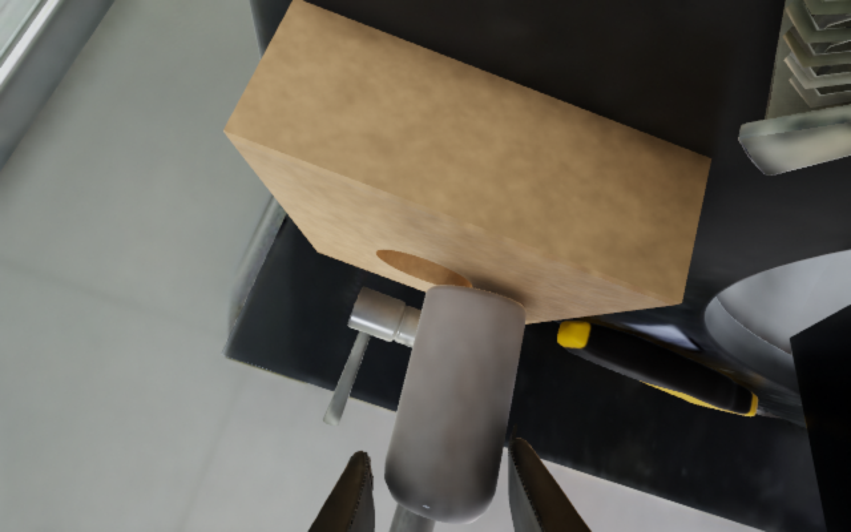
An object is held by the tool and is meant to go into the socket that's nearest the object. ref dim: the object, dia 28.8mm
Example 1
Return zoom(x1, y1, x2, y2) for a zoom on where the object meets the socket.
zoom(280, 122, 690, 532)
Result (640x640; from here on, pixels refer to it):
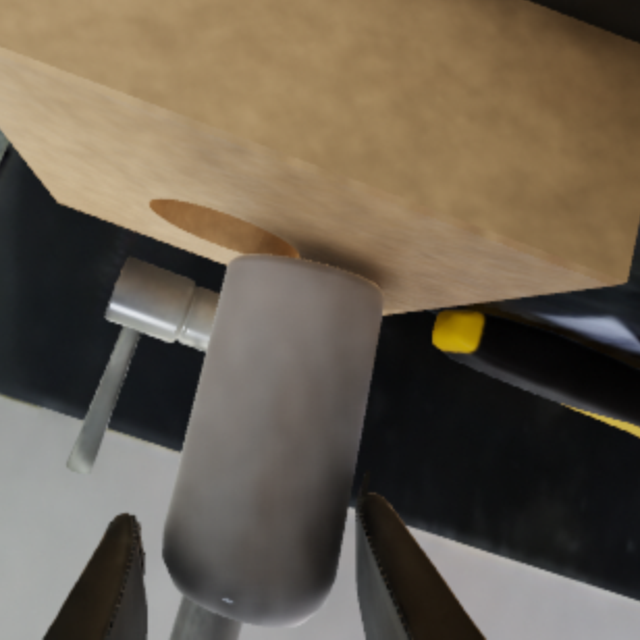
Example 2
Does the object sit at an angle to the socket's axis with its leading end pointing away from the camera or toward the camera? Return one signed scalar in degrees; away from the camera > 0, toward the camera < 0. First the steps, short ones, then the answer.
If it were straight, the object would be seen about 80° from end-on
It's seen about 79° from end-on
Its back end leans 80 - 79 = 1° toward the camera, so its leading end points away from the camera
Answer: 1
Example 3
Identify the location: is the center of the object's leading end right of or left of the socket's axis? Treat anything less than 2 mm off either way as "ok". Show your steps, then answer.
Leading end at (306, 274), socket at (223, 232)
Gap along the axis ≈ 2.7 mm
Pushed straight in, it lands at (310, 260)
Its miss has a component of 91.8 px right
Scale that way ≈ 5.39 px/mm
Offset = 91.8 / 5.39 = 17.0 mm
Answer: Right
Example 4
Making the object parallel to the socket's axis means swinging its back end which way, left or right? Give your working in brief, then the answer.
Leading end at (306, 274)
50 mm back along its center line: (243, 570)
If it were straight, that would be at (213, 558)
The difference has a component of 32.5 px right
At about 6.18 px/mm, that's 32.5 / 6.18 = 5.3 mm
Its back end leans asin(5.3 / 50) = 6° that way, so its leading end points left
Answer: Left
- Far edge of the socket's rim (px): (223, 247)
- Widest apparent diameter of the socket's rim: 160 px
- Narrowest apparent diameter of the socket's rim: 32 px
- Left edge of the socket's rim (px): (149, 206)
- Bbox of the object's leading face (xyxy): [230, 250, 385, 295]
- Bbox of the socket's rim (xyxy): [149, 198, 299, 261]
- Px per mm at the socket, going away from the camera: 1.1
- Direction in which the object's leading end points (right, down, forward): [0.24, -0.94, 0.24]
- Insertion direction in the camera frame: [0.34, -0.92, 0.21]
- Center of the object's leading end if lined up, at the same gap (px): (218, 245)
